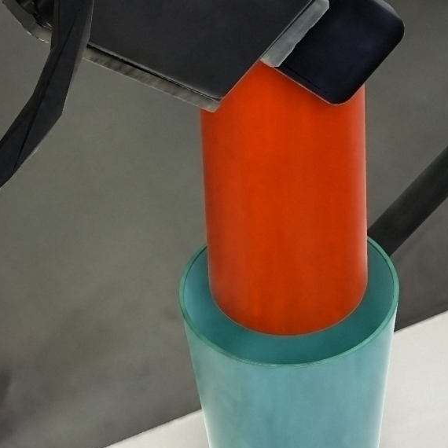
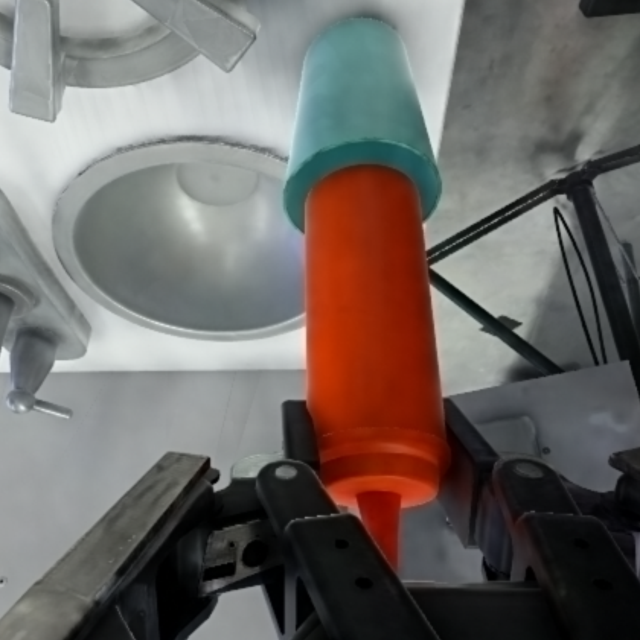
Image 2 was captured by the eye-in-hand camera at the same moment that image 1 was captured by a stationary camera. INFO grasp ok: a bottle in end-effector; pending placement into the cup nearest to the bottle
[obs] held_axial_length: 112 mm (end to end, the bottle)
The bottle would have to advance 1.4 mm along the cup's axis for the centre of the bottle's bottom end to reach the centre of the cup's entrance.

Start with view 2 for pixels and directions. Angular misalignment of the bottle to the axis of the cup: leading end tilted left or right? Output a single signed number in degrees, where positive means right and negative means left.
-1
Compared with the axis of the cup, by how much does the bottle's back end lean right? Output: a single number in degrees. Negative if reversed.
1
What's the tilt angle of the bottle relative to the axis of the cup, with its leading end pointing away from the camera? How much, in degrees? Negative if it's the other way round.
0
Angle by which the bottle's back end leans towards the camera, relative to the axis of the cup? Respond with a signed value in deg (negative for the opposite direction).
0
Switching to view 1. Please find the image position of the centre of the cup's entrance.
x=288, y=288
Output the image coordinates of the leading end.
x=288, y=283
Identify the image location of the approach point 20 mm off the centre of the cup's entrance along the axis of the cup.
x=286, y=222
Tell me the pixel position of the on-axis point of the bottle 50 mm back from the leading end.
x=282, y=109
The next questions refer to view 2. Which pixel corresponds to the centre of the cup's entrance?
x=360, y=200
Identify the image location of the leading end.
x=360, y=203
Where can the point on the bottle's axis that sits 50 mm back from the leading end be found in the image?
x=369, y=340
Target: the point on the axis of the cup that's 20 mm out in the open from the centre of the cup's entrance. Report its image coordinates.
x=362, y=250
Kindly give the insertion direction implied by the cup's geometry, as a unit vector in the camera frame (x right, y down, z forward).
[0.08, -0.86, 0.50]
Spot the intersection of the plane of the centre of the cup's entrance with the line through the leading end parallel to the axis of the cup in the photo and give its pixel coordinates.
x=360, y=200
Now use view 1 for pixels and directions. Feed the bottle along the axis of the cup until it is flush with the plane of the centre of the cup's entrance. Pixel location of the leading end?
x=288, y=287
